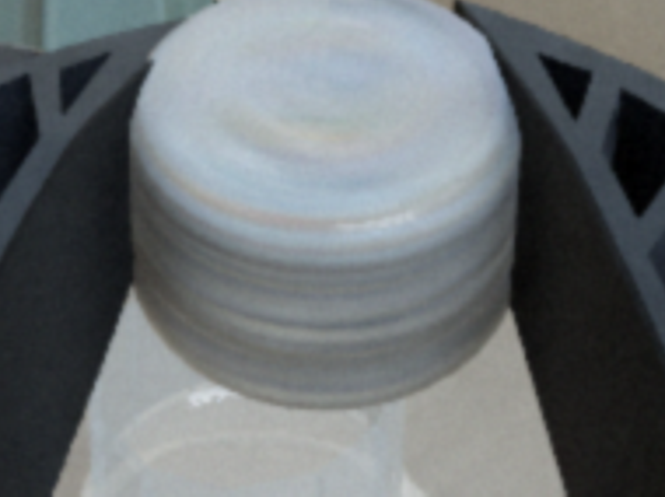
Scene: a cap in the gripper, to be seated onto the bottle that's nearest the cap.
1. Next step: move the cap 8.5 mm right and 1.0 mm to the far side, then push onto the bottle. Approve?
No. That move goes the wrong way. Swing the cap's tail end 11° to the far side, pivoting on its leading end. Move the cap 8.5 mm left and 1.0 mm to the far side. Then push it straight on.
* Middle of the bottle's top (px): (245, 364)
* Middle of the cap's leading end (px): (324, 237)
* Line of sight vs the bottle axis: 49°
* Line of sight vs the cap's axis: 44°

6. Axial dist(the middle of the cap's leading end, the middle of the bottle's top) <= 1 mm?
No
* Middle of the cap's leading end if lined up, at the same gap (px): (245, 232)
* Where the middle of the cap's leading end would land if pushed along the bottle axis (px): (322, 369)
